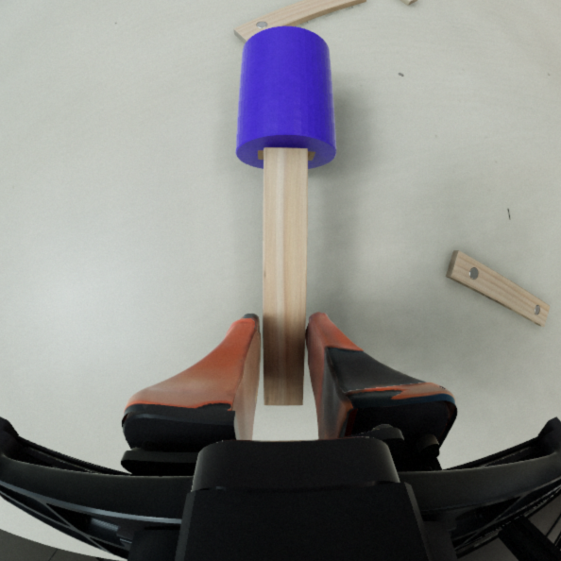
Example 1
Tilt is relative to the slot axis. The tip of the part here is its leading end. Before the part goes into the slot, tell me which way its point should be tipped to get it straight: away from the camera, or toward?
Away
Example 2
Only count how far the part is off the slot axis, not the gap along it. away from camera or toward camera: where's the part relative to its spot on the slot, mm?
toward camera, 8.0 mm
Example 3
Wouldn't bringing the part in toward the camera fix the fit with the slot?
No
